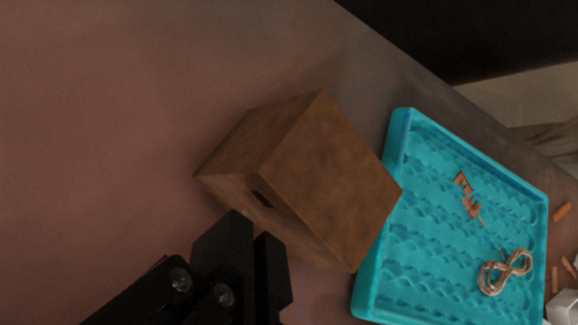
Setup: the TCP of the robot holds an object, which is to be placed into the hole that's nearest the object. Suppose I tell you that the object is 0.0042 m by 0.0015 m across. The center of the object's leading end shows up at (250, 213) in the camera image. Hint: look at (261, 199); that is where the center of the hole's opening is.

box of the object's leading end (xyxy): [243, 208, 257, 217]
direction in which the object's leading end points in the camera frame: [0.44, -0.80, 0.41]
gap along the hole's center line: 6.3 mm
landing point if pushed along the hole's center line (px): (263, 195)
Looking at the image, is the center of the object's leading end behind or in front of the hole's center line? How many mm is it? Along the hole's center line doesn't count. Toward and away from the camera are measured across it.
3.1 mm in front
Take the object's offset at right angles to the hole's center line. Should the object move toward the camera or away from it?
away
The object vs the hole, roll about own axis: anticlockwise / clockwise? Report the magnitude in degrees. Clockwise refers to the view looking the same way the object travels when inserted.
Hard to tell from this view: probably between 12 deg clockwise and 19 deg anticlockwise. I'd look again from closer, or from another side.
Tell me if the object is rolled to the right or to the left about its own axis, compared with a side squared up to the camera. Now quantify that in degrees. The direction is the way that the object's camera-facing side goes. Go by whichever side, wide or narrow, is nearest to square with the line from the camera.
Can't tell exactly from this view: somewhere between 2 deg left and 28 deg right. A closer look or another angle would help.
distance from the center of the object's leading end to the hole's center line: 3.1 mm
